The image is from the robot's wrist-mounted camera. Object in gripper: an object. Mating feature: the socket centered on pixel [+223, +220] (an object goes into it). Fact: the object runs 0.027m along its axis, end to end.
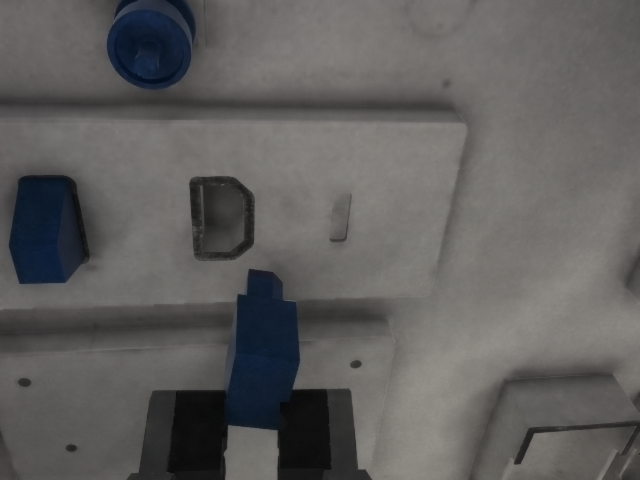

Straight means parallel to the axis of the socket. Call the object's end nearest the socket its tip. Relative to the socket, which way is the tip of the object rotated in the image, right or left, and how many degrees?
Right, 5 degrees

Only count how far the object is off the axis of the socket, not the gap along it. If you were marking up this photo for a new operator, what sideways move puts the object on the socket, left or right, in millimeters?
Left, 7.8 mm

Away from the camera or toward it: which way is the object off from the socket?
away

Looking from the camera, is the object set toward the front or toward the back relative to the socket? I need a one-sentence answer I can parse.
It is set toward the back.
